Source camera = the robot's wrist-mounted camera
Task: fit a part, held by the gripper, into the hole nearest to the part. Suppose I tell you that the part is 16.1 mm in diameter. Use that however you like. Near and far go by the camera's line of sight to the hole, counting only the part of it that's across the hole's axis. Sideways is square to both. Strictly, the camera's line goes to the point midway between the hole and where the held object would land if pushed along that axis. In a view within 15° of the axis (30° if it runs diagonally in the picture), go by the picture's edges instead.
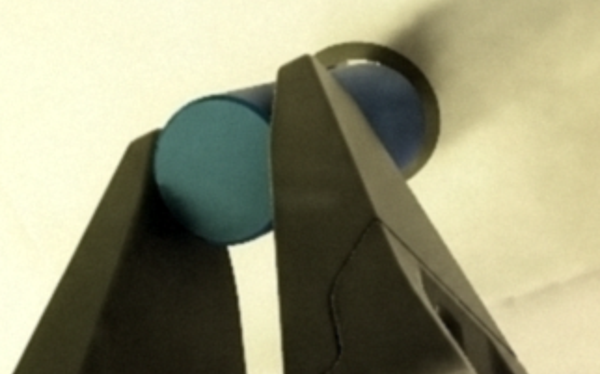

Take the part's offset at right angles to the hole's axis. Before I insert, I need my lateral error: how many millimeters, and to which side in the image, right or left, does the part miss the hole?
1 mm, right
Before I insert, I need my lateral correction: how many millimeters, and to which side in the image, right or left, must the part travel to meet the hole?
1 mm, left
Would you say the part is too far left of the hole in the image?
No
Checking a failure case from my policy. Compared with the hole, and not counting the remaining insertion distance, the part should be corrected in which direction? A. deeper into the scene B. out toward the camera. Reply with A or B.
A
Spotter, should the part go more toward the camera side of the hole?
No
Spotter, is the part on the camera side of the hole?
Yes
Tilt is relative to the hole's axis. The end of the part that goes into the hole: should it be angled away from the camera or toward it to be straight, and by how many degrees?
Toward the camera, 7°
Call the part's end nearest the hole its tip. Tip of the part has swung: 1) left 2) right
2
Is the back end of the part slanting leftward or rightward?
It slants leftward.
